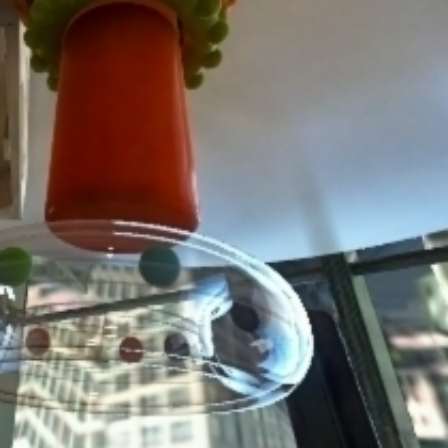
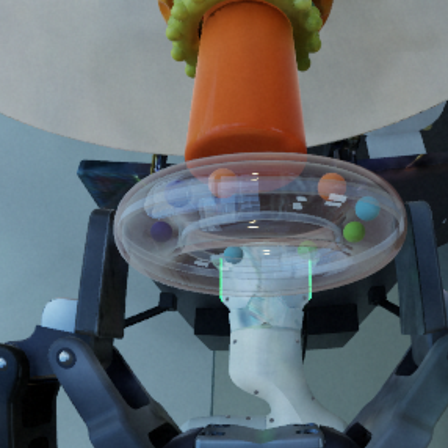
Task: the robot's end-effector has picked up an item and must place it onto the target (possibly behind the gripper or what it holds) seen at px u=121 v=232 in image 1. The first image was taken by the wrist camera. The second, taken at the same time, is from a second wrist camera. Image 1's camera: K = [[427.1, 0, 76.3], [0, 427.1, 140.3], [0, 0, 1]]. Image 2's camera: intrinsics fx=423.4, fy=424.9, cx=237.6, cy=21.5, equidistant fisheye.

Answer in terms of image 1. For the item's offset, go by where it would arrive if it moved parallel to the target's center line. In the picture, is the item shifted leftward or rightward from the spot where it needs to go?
It's shifted leftward.
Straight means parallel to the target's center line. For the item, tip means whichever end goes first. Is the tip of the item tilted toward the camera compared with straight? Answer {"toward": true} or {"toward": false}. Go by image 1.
{"toward": false}
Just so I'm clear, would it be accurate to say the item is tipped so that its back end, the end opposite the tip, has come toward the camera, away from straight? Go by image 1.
Yes
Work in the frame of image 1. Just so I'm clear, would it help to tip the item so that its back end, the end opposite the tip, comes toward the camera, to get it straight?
No
